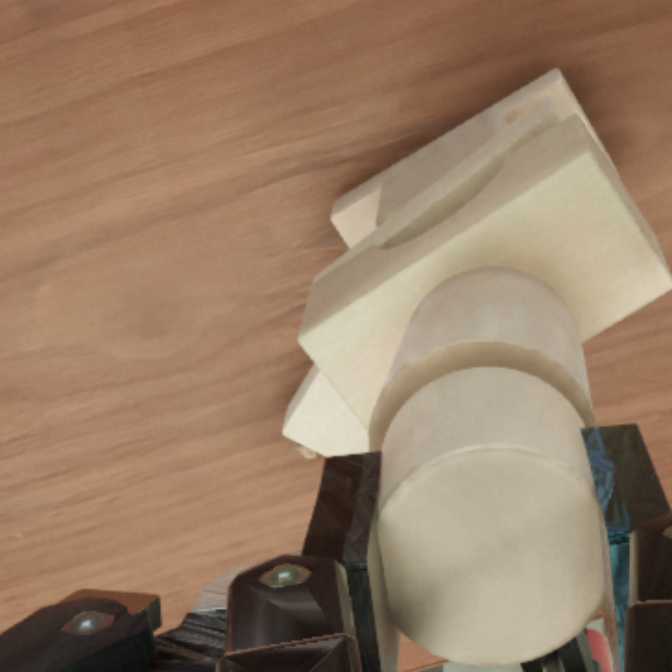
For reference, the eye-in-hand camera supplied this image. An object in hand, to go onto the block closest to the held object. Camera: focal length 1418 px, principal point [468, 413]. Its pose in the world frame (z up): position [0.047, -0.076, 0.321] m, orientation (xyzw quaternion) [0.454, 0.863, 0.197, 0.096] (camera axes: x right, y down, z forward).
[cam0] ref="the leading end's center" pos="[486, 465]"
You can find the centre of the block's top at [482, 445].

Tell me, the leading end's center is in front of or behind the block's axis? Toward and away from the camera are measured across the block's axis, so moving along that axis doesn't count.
Behind

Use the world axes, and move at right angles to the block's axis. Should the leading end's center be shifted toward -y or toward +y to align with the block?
-y

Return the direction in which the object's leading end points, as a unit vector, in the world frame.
[0.09, 0.06, -0.99]

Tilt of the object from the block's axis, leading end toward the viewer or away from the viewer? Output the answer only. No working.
Away

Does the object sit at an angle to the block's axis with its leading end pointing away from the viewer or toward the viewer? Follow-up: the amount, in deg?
Away, 6°

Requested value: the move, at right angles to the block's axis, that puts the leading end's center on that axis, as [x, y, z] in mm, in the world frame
[-1.2, -1.4, 0.0]

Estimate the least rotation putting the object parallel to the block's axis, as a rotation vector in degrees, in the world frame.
[-3, 5, 0]

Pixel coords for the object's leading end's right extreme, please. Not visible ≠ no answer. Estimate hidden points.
[592, 460]

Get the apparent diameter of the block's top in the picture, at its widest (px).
229 px

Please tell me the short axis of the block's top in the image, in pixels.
204 px

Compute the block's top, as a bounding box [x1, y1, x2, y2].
[368, 340, 597, 544]

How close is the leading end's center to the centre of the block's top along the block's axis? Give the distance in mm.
2.6 mm

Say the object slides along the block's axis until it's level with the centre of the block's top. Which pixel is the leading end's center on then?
[485, 457]
